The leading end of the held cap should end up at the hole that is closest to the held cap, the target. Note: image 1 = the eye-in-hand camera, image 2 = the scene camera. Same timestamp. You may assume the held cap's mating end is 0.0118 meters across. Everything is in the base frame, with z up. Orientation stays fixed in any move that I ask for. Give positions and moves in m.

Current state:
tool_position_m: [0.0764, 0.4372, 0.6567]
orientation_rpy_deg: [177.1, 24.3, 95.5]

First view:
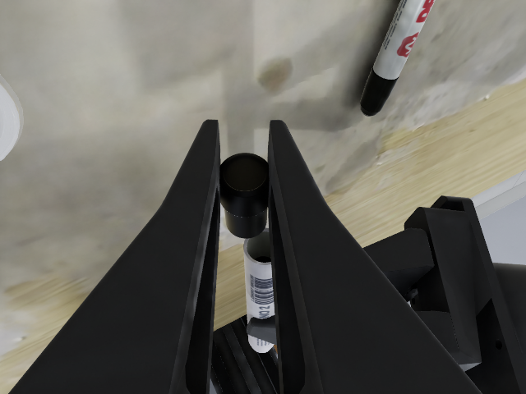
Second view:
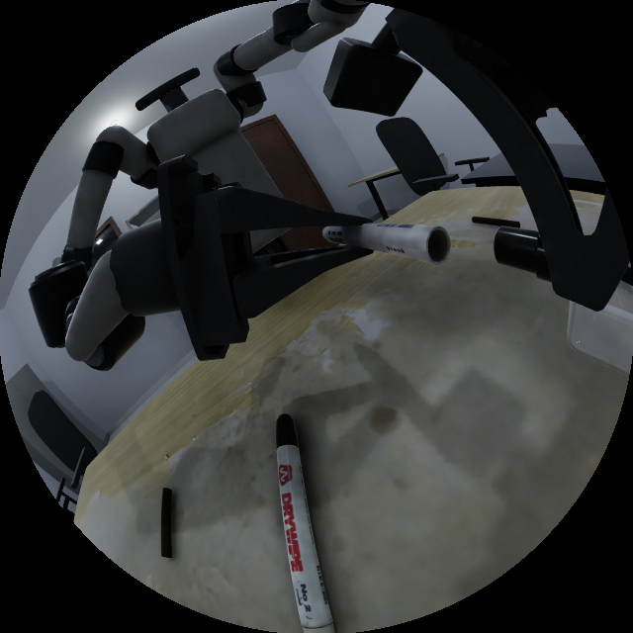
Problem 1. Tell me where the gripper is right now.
[0.0764, 0.4372, 0.6567]
